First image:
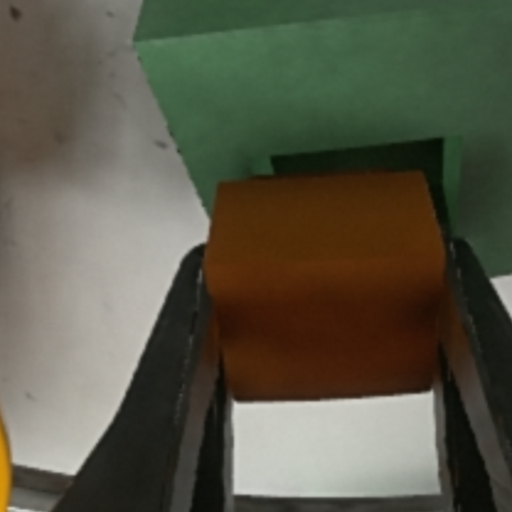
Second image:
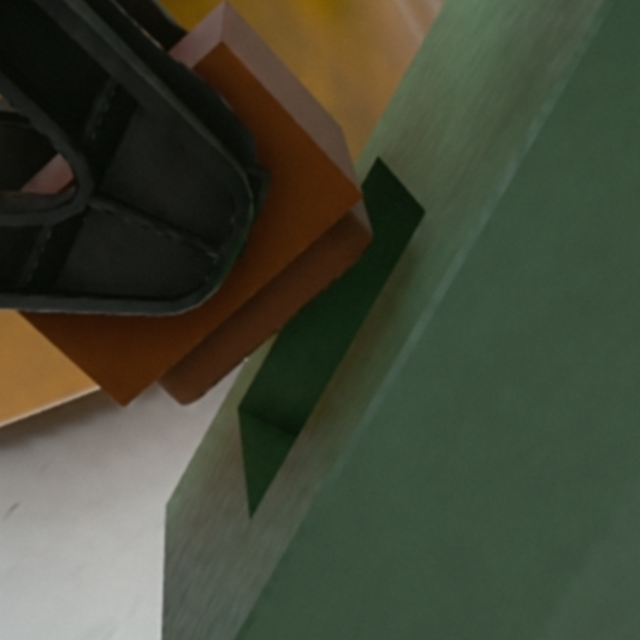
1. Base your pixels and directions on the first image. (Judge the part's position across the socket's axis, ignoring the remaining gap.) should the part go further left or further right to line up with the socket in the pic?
further right
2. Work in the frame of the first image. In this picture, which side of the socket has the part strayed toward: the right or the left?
It has strayed toward the left.
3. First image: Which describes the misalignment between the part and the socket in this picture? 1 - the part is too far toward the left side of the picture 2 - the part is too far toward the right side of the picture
1
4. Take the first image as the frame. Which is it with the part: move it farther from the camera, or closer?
Move it closer to the camera, 0.9 mm.
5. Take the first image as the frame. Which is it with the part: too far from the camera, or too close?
Too far from the camera, 0.9 mm.
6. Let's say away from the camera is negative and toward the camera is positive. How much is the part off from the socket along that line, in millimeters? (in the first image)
-0.9 mm
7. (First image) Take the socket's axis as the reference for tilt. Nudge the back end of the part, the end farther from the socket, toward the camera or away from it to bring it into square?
Away from it
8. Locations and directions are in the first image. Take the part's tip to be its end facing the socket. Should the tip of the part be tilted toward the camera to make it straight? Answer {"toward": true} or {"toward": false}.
{"toward": true}
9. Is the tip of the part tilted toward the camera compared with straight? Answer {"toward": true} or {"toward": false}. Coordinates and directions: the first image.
{"toward": false}
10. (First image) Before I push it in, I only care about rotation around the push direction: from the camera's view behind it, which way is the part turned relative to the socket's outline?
Clockwise
